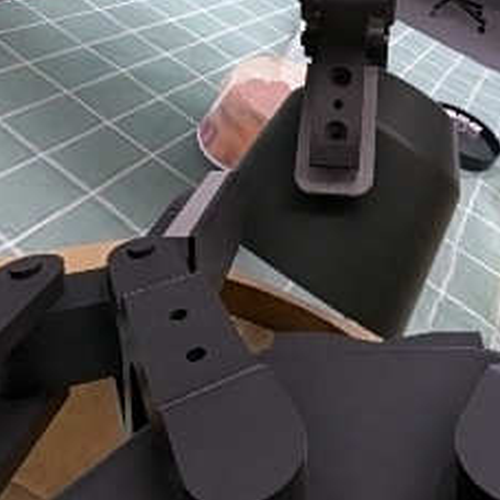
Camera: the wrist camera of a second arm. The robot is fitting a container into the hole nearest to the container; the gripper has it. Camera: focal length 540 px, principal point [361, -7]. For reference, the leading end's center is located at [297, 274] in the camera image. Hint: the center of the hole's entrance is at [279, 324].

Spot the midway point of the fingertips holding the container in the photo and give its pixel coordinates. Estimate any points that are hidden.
[336, 211]
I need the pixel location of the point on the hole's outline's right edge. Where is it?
[392, 376]
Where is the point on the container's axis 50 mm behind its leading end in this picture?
[373, 142]
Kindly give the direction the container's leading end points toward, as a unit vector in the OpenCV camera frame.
[-0.51, 0.76, -0.39]
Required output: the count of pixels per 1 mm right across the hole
3.1
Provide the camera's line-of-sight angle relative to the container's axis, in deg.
87 deg
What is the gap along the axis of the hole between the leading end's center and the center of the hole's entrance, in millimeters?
15.2 mm
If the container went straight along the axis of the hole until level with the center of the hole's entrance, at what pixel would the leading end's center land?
[278, 324]
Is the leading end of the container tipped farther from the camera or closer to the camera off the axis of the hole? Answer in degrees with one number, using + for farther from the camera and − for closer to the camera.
-5
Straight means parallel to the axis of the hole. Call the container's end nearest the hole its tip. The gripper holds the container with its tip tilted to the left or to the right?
The tip is tilted to the left.
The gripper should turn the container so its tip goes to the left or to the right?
So the tip goes to the right.
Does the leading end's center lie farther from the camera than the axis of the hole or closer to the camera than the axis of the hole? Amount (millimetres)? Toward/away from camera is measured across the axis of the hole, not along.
Hard to tell from this view: somewhere between 6.0 mm closer and 6.0 mm farther. A closer look or another angle would help.
